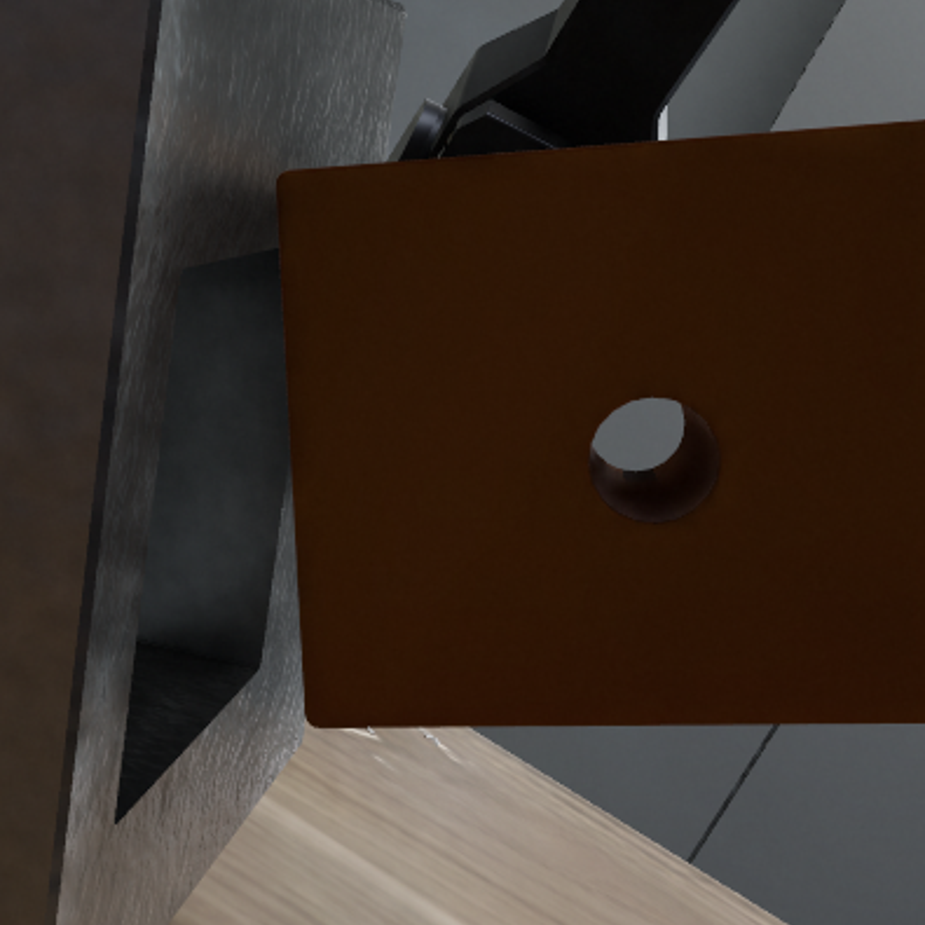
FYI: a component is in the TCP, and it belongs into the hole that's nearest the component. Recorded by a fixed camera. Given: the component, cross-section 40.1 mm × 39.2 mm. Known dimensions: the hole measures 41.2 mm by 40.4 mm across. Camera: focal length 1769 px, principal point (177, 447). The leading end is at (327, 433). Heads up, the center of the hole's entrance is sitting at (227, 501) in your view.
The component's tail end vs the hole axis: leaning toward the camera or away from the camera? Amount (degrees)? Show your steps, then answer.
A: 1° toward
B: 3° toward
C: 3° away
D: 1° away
If it were straight, the component would be seen about 79° from end-on
It's seen about 82° from end-on
Its tail end leans 82 - 79 = 3° away from the camera, so its leading end points toward the camera
Answer: C
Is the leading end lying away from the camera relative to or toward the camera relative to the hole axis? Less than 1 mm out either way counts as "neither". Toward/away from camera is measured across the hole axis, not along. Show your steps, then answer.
Leading end at (327, 433), hole at (227, 501)
Gap along the axis ≈ 6.6 mm
Pushed straight in, it lands at (249, 419)
Its miss has a component of 7.3 px away from the camera
Scale that way ≈ 2.94 px/mm
Offset = 7.3 / 2.94 = 2.5 mm
Answer: Away
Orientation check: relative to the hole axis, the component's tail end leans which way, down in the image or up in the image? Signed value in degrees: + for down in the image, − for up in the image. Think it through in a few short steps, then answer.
Leading end at (327, 433)
30 mm back along its center line: (714, 416)
If it were straight, that would be at (709, 501)
The difference has a component of 85.5 px up in the image
At about 13.06 px/mm, that's 85.5 / 13.06 = 6.5 mm
Its tail end leans asin(6.5 / 30) = 13° that way, so its leading end points down in the image
Answer: -13
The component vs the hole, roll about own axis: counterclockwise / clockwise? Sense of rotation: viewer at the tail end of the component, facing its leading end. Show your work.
Across its leading end, its midline runs from (314, 189) to (340, 673)
Matched to the hole, that would run from (311, 188) to (343, 668)
So it's rolled about 5° clockwise
Answer: Clockwise
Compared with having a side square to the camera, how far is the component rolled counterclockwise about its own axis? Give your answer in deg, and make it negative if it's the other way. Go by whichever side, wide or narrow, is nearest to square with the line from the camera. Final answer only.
4
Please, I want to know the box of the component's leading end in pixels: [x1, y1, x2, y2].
[273, 170, 368, 730]
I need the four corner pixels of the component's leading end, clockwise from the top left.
(273, 170), (346, 203), (368, 630), (304, 730)
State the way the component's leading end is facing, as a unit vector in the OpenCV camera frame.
[-0.97, 0.04, 0.22]
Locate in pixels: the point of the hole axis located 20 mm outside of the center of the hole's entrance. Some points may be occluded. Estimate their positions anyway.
(474, 548)
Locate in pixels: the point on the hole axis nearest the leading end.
(306, 516)
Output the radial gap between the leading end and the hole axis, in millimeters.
7.3 mm
